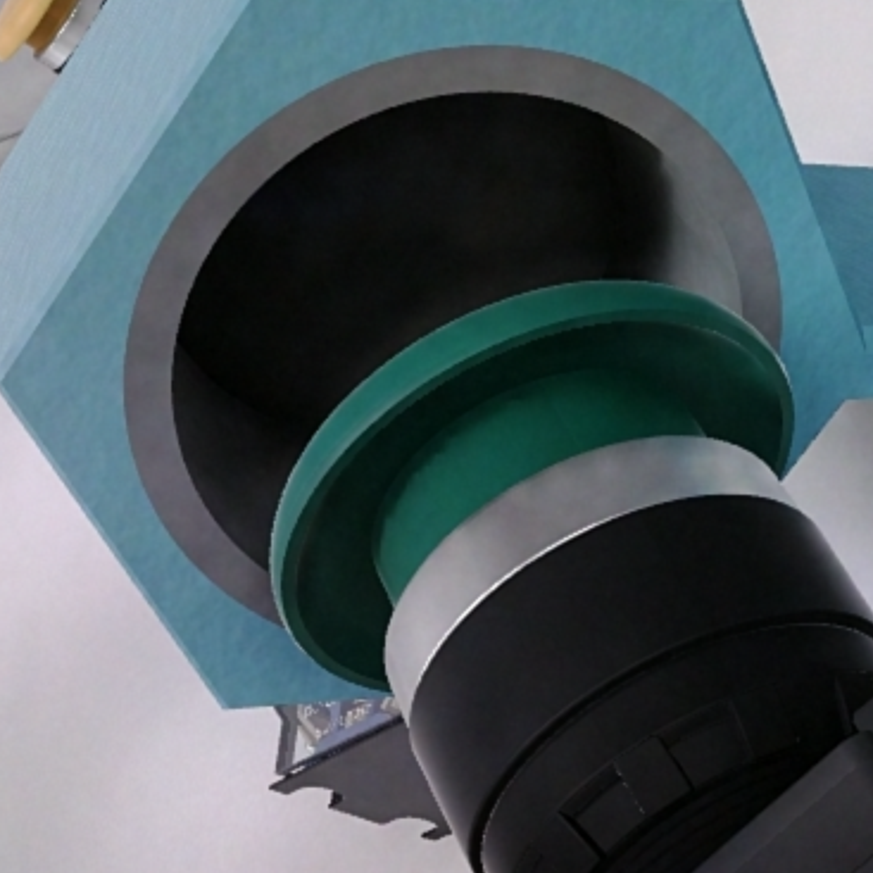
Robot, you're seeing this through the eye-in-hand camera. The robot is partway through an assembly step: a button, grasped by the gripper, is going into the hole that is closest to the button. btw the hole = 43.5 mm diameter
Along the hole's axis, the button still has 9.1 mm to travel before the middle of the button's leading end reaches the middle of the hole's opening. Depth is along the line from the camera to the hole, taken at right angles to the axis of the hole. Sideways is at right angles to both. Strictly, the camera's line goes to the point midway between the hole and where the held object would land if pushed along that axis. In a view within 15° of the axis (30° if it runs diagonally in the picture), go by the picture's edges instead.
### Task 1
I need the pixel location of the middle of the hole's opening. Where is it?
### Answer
(469, 373)

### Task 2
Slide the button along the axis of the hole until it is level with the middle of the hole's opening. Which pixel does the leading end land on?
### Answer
(483, 398)

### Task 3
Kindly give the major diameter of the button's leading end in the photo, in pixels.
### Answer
496

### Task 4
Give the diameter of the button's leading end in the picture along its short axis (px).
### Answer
299

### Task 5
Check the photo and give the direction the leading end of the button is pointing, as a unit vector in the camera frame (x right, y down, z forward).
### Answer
[-0.39, -0.65, 0.65]

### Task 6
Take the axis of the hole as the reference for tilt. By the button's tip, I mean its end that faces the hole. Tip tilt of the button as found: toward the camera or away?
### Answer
As found, the tip is tilted 20° toward the camera.

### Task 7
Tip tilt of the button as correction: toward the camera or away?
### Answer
As correction, the tip should be tilted 20° away from the camera.

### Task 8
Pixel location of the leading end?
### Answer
(514, 457)

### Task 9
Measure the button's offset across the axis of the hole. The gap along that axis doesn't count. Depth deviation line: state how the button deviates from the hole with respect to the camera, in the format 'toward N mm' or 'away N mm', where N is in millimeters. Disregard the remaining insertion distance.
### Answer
away 3 mm

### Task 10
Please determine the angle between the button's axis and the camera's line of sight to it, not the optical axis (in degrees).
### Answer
53

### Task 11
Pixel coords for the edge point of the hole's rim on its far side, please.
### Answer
(579, 579)

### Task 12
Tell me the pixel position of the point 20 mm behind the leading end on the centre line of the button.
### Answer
(633, 682)

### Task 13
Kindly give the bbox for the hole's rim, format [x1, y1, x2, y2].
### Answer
[171, 91, 740, 618]

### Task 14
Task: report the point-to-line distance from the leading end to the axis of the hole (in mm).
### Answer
3
